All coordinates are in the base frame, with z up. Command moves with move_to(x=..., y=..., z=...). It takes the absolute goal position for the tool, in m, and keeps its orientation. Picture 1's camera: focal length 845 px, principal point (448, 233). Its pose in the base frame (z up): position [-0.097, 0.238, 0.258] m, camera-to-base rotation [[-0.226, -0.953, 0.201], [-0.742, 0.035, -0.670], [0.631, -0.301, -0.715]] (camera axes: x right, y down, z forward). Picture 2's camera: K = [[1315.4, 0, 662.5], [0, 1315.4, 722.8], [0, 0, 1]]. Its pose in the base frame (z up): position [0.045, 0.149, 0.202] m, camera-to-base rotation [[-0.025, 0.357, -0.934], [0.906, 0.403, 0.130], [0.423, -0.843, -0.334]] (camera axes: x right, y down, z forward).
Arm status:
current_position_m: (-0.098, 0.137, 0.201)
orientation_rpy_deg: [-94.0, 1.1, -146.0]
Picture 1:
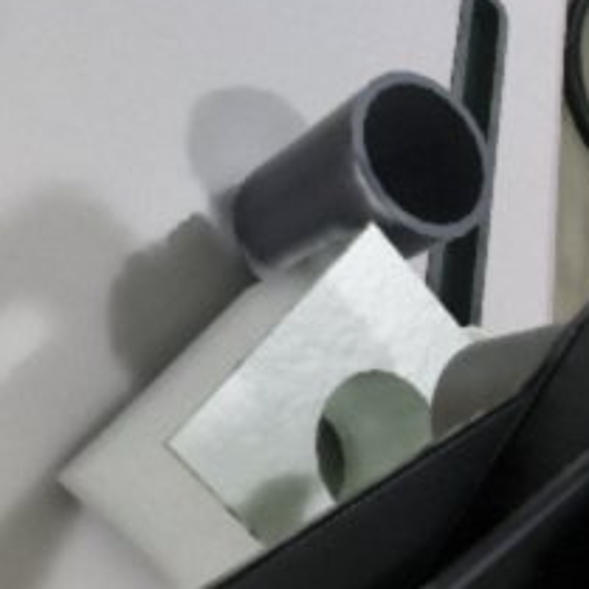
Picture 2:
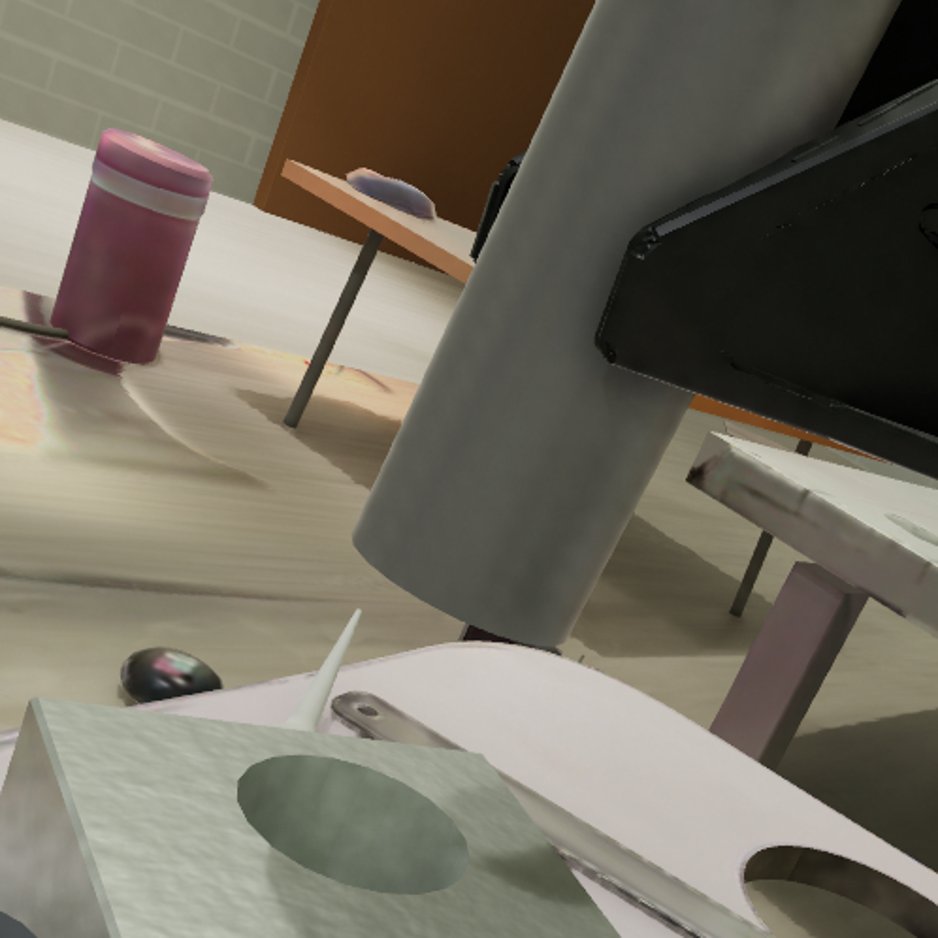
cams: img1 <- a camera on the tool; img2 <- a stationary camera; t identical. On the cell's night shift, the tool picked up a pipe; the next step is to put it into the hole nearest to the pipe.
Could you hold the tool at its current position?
move_to(x=-0.098, y=0.137, z=0.201)
